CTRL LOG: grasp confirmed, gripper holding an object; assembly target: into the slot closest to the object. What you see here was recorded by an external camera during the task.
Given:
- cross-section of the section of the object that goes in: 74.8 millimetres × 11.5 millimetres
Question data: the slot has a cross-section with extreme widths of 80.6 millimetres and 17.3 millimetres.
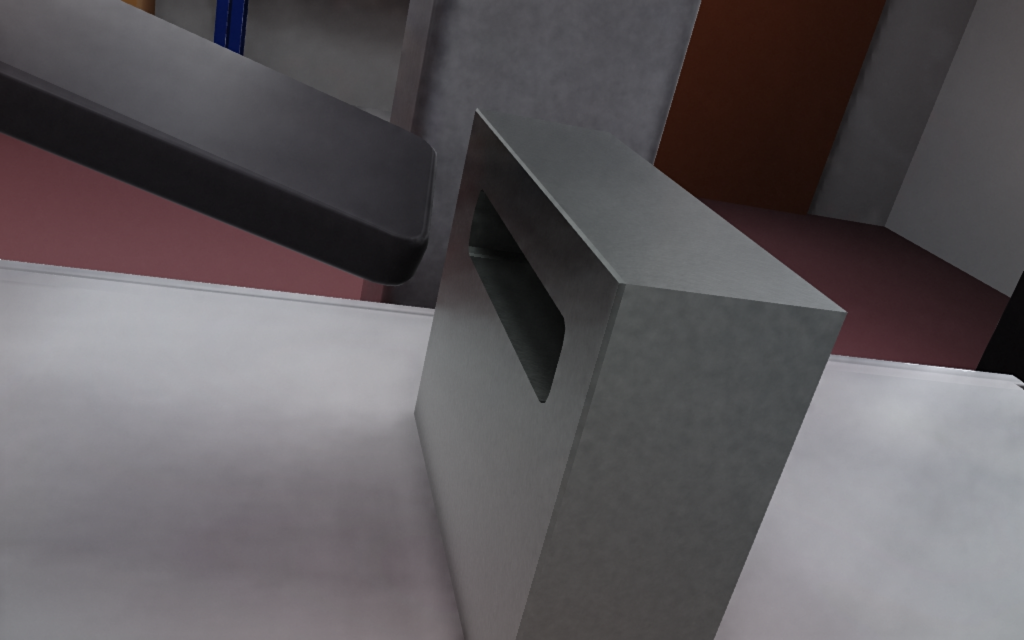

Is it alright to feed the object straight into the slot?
Not yet. Tilt the object's rear end 15.0° down in the image and 3.5° closer to the camera, pivoting on its leading end. Turn it 5.0° counterclockwise, as seen from its rear end. Shift the object 12.6 mm down in the image and 20.9 mm closer to the camera. Then slide it straight in.
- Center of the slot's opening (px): [506, 278]
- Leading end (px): [428, 210]
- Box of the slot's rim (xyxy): [466, 184, 568, 412]
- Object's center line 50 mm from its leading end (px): [215, 119]
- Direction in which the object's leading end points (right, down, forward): [0.90, 0.37, 0.24]
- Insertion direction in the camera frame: [0.95, 0.11, 0.29]
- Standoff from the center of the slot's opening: 14.8 mm
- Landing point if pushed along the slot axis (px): [489, 219]
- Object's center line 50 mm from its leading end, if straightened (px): [199, 177]
